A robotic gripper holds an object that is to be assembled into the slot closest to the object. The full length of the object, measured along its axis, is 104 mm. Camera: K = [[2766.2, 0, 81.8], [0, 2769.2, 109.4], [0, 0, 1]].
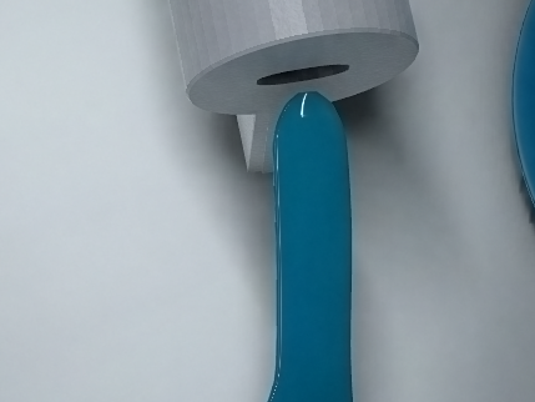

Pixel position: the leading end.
(308, 92)
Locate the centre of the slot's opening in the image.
(303, 74)
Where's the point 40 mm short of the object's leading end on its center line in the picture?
(313, 344)
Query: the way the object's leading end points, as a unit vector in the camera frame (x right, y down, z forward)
[-0.03, -0.99, -0.12]
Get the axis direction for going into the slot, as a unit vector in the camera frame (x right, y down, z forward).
[-0.17, -0.94, 0.30]
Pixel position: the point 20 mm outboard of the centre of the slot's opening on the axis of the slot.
(328, 196)
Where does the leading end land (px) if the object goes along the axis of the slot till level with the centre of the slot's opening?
(304, 73)
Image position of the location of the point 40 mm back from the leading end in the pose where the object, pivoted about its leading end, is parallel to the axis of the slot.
(360, 339)
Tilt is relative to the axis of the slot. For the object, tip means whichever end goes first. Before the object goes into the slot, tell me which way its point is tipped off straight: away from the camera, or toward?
Toward
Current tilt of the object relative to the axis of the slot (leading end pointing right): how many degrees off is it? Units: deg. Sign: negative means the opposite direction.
11
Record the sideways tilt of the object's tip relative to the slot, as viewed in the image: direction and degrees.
Right, 11°
